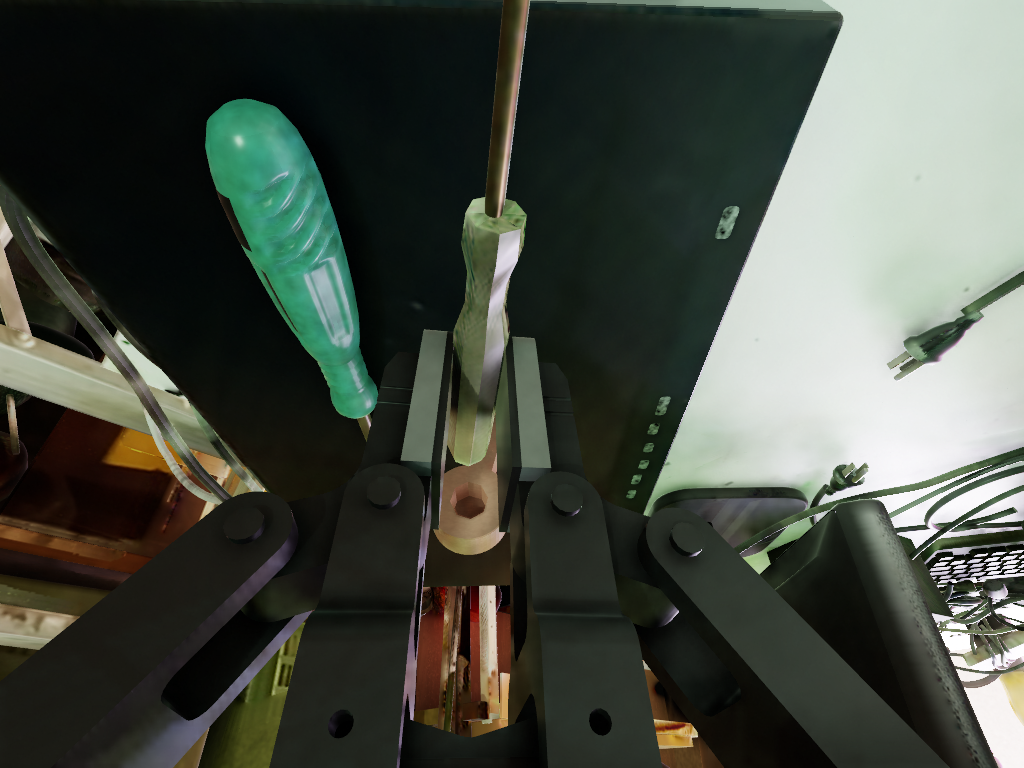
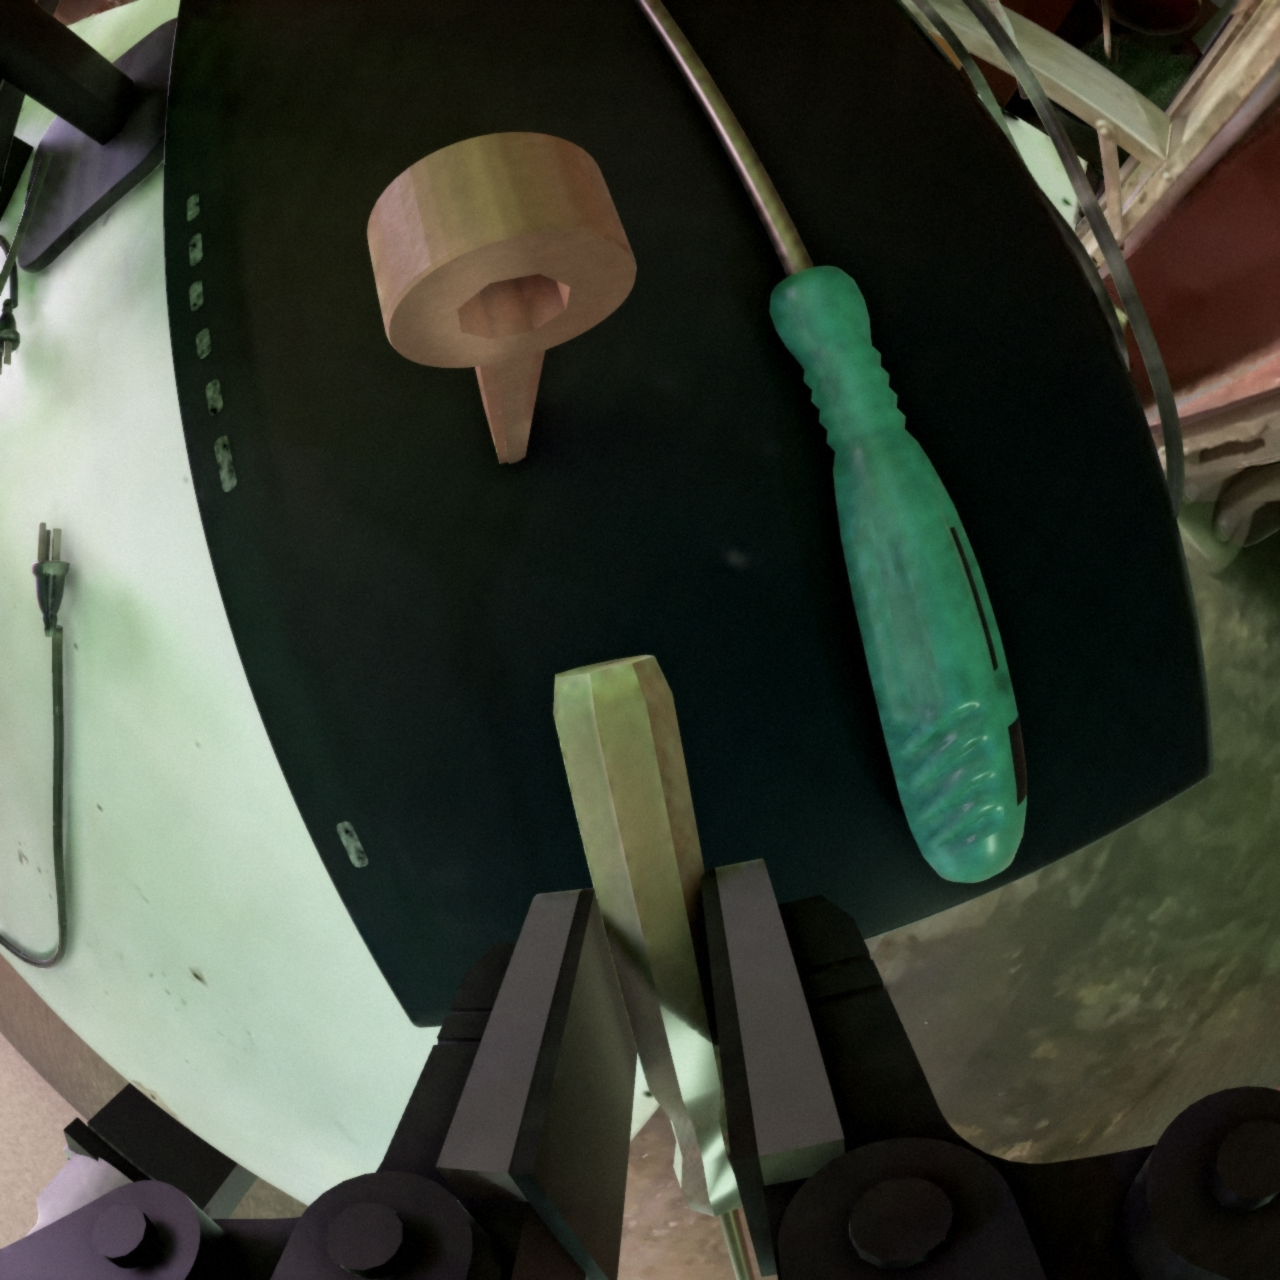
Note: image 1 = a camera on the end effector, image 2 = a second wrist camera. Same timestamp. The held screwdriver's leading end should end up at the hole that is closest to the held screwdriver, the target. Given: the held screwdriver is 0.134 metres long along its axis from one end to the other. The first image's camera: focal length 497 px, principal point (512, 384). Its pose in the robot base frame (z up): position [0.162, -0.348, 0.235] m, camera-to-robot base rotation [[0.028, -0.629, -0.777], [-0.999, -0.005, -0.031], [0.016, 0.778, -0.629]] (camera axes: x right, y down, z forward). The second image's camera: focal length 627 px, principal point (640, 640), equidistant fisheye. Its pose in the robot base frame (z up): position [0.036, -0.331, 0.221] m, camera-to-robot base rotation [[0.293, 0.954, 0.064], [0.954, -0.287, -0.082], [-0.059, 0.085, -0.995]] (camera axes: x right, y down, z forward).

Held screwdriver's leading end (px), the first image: (467, 449)
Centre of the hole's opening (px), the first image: (469, 499)
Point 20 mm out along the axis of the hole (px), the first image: (466, 471)
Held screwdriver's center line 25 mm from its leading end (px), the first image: (472, 397)
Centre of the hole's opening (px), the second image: (514, 308)
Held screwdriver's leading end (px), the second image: (603, 665)
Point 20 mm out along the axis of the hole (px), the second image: (563, 473)
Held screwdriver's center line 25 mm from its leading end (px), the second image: (654, 901)
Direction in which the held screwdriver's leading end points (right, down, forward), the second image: [-0.20, -0.98, -0.04]
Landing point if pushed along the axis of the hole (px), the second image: (494, 298)
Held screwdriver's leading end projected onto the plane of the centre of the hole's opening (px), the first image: (472, 510)
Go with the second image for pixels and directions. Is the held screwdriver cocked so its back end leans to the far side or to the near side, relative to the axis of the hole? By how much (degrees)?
0.8 degrees to the near side
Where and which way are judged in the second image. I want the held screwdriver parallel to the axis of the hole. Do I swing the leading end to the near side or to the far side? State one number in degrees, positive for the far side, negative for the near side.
-0.8
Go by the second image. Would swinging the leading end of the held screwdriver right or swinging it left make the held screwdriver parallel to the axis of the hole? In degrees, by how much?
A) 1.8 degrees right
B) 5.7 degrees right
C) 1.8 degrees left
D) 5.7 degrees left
D
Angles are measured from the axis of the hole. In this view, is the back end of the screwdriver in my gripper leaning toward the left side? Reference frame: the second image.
Yes
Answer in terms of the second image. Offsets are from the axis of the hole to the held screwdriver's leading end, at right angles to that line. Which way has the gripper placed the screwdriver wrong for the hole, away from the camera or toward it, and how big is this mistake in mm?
Toward the camera, 4 mm.
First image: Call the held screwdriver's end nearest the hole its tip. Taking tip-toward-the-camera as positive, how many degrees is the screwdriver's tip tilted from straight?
-2.2 degrees
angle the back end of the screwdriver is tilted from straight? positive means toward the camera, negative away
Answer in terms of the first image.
+2.2°
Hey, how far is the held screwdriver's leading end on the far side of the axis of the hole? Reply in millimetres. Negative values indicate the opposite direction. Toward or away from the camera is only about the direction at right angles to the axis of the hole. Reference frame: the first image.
-4
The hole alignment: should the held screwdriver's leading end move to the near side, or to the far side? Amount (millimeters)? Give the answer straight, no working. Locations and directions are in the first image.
4 mm to the far side
